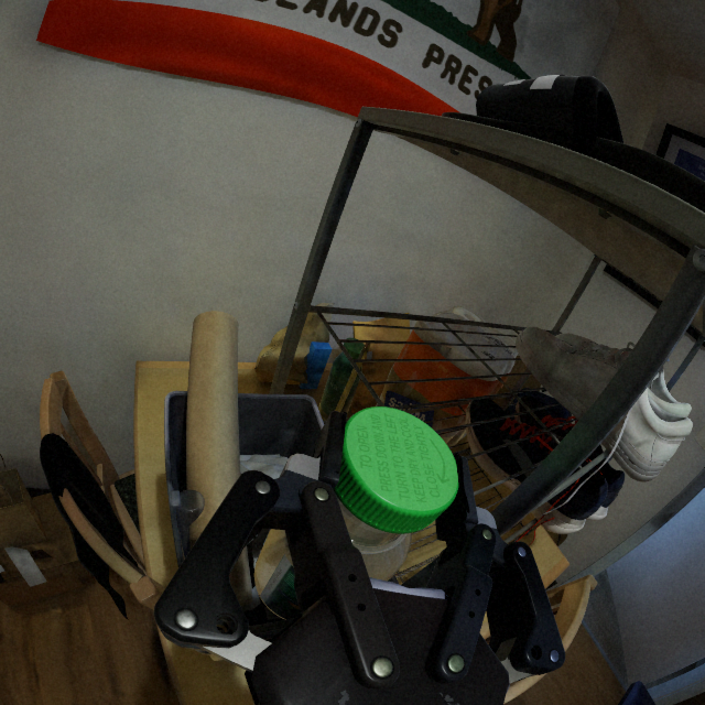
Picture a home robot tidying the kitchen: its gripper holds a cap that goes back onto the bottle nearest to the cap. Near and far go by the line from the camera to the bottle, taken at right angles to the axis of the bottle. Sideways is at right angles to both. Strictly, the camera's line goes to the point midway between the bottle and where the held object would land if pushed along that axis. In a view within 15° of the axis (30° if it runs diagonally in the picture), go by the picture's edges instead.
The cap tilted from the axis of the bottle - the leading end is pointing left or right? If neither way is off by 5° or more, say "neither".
neither

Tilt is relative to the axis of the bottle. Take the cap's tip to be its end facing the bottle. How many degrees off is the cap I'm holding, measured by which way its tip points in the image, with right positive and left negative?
-4°

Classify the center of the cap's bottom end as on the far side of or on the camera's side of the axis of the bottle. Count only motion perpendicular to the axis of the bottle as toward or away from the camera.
Camera's side

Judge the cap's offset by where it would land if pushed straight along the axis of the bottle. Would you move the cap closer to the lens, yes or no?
No

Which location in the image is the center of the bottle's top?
(376, 487)

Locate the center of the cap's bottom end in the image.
(387, 475)

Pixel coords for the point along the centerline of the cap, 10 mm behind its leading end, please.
(397, 463)

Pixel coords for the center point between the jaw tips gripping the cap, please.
(395, 442)

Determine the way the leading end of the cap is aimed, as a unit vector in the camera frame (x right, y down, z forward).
[-0.40, 0.75, 0.52]

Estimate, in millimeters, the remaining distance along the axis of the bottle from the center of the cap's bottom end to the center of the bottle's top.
13 mm

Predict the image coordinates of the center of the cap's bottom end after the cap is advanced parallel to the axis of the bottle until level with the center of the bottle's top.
(376, 491)

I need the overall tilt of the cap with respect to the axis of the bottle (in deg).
4
